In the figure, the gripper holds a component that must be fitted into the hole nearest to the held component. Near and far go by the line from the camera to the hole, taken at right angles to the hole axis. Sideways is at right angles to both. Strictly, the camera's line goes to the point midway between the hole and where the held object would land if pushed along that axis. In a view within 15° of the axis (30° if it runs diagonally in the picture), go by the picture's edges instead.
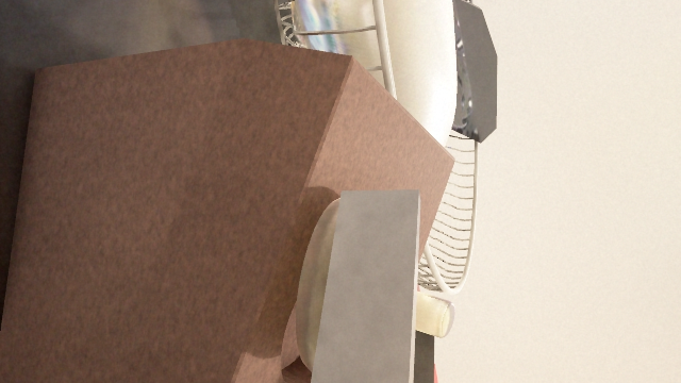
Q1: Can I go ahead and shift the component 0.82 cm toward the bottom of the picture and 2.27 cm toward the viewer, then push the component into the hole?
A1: Not yet. That move goes the wrong way. Swing the component's tail end 12.4 degrees toward the bottom of the picture and 9.7 degrees toward the viewer, pivoting on its leading end. Move the component 0.82 cm toward the bottom of the picture and 2.27 cm away from the viewer. Then push it straight in.

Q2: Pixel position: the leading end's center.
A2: (330, 282)

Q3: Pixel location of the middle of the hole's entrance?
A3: (331, 319)

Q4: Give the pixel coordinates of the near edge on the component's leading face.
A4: (301, 262)

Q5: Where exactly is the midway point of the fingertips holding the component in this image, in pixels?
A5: (395, 259)

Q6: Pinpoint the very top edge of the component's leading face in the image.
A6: (348, 199)

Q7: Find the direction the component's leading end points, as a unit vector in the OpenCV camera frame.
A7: [-0.94, -0.12, 0.32]

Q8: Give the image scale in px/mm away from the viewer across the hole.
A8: 1.7

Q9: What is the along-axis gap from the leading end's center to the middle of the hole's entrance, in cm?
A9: 0.73

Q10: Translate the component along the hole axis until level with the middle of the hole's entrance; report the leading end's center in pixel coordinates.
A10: (305, 271)
